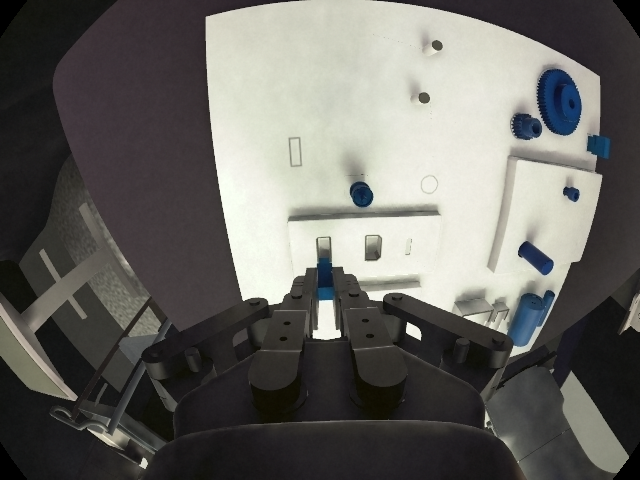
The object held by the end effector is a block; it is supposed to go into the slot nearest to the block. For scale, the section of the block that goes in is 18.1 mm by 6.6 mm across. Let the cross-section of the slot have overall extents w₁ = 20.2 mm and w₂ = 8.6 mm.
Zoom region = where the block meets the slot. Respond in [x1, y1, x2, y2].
[260, 220, 360, 320]
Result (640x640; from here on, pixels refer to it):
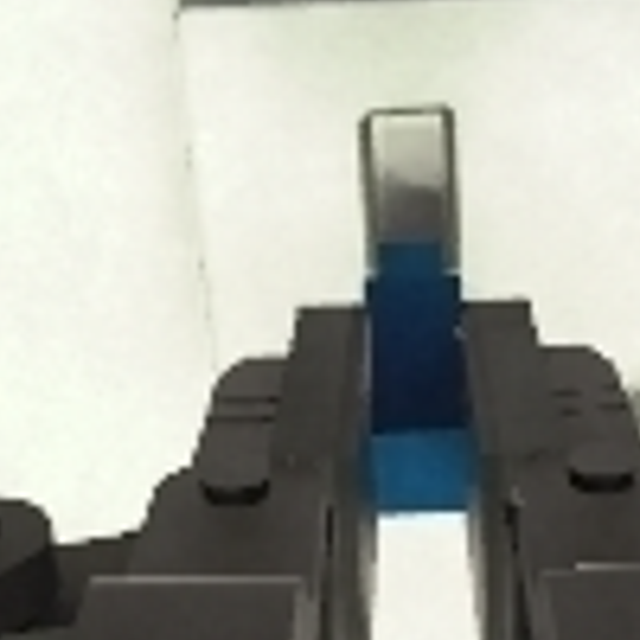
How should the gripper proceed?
It's lined up and straight, so push it straight in.
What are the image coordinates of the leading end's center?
(417, 314)
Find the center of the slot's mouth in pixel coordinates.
(411, 194)
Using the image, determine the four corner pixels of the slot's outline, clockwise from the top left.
(369, 117), (444, 113), (451, 268), (379, 272)
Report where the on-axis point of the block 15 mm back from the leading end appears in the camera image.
(421, 401)
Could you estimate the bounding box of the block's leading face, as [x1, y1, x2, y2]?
[377, 237, 454, 387]
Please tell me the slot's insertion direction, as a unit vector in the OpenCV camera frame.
[-0.01, -0.43, 0.90]
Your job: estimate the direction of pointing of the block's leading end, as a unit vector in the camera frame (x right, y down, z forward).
[-0.01, -0.45, 0.89]
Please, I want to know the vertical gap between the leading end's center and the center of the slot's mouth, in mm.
26.6
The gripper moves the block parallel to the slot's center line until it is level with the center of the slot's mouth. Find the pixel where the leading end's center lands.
(411, 194)
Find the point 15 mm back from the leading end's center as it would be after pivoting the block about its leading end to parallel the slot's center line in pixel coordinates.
(421, 397)
